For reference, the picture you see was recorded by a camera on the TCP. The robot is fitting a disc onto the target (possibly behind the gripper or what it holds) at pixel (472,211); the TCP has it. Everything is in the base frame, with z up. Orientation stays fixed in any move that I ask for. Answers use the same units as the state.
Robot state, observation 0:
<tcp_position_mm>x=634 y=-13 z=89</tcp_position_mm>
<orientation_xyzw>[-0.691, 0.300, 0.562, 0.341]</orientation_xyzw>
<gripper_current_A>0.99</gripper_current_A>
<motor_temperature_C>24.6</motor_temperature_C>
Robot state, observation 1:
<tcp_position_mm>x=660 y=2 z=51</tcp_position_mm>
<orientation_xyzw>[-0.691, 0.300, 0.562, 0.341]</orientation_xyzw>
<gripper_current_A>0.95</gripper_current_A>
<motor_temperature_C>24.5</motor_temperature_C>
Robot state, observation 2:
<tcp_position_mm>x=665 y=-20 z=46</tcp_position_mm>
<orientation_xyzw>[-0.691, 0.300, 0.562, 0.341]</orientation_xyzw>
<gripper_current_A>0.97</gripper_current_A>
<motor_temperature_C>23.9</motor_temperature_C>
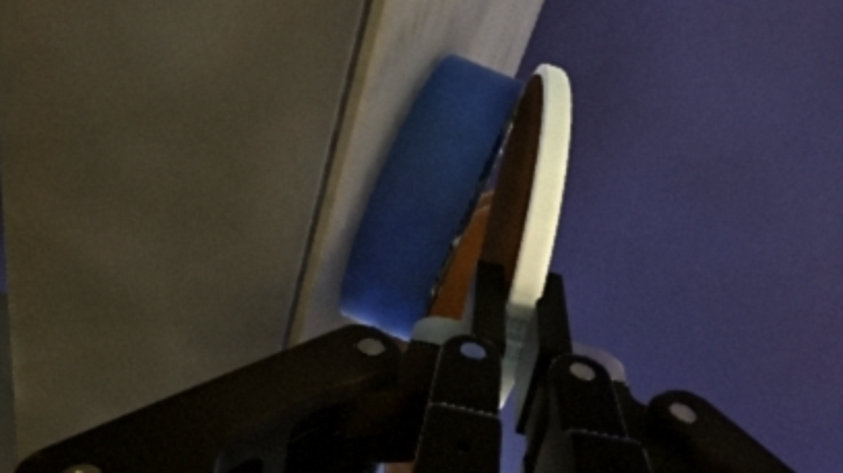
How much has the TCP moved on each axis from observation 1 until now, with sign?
x=5 y=-22 z=-5
